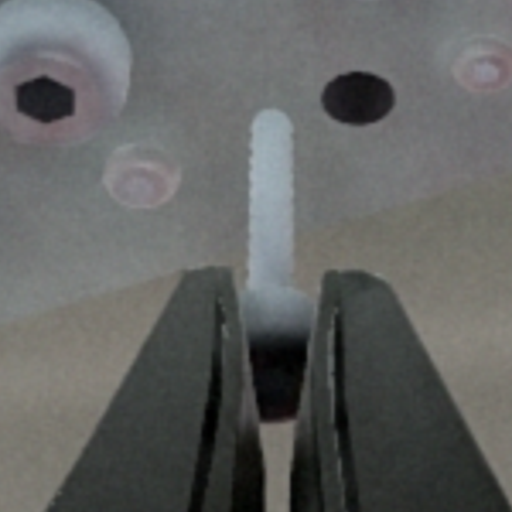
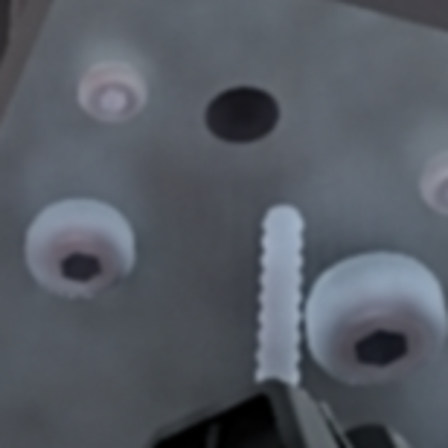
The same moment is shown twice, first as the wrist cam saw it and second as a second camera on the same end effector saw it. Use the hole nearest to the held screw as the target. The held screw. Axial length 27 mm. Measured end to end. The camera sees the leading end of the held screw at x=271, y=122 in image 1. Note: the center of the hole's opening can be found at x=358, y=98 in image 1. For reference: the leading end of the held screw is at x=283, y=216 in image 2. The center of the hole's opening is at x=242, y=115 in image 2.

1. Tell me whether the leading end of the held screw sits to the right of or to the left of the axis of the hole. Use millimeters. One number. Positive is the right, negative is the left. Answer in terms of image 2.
2.2
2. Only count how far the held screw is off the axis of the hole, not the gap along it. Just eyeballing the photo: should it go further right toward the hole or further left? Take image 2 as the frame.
It should go further left.
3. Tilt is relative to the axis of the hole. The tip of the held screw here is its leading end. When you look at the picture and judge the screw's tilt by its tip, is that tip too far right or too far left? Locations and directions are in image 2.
The tip is too far right.
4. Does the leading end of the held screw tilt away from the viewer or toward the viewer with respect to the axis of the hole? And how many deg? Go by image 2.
4 degrees toward
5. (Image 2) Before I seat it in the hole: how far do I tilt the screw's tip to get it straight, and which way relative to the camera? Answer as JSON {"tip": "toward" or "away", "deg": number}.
{"tip": "away", "deg": 4}
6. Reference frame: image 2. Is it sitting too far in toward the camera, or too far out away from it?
Too far out away from it
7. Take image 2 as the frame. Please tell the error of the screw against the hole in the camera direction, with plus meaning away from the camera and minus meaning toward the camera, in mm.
+7.2 mm
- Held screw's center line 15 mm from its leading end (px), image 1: x=271, y=251
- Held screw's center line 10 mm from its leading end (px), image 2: x=280, y=311
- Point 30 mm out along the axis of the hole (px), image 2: x=277, y=394
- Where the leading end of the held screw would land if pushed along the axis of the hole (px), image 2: x=277, y=173
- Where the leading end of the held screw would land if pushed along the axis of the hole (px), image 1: x=272, y=76
